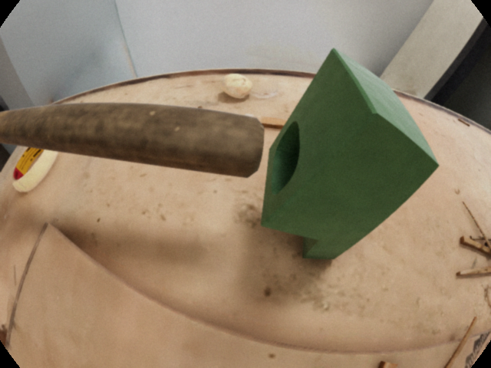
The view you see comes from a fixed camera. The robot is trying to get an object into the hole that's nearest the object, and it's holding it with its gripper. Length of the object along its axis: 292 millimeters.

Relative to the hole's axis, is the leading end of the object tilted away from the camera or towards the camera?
towards

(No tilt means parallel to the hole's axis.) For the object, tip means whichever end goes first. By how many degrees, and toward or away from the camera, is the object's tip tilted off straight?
4 degrees, toward the camera.

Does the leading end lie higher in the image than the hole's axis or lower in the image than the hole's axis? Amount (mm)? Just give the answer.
lower, 0.2 mm

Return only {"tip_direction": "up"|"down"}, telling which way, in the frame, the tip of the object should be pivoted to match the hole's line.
{"tip_direction": "down"}

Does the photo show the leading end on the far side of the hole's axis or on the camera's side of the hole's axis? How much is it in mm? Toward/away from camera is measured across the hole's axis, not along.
far side, 0.4 mm

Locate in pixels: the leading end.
[260, 148]

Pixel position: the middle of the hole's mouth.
[284, 156]

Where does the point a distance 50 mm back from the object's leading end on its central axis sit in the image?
[140, 132]

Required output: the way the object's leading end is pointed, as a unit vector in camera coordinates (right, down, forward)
[0.99, 0.15, 0.07]

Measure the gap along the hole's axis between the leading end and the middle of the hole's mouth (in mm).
10.2 mm

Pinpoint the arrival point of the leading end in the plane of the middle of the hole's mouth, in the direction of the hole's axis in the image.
[284, 156]

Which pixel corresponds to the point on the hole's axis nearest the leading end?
[260, 147]
